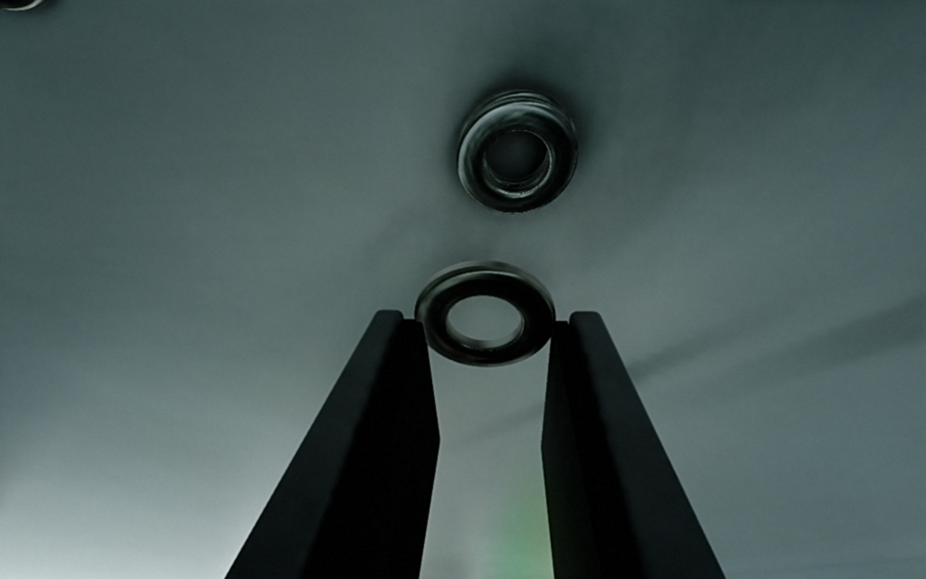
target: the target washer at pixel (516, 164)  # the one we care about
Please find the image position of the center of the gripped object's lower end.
(484, 314)

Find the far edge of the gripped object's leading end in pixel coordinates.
(488, 358)

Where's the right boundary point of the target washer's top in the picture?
(579, 159)

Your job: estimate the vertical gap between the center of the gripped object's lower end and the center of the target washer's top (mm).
22.3 mm

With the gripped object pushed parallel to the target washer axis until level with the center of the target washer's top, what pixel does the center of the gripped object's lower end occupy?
(484, 223)

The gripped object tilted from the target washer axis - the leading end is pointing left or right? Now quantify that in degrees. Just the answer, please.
Right, 1 degree

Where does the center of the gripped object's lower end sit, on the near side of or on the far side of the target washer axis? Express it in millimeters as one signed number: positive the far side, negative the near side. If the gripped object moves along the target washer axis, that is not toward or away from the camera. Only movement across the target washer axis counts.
11.2

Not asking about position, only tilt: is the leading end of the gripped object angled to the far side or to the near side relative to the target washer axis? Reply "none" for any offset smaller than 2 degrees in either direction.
Far side

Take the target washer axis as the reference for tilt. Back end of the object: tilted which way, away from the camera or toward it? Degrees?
Toward the camera, 4°
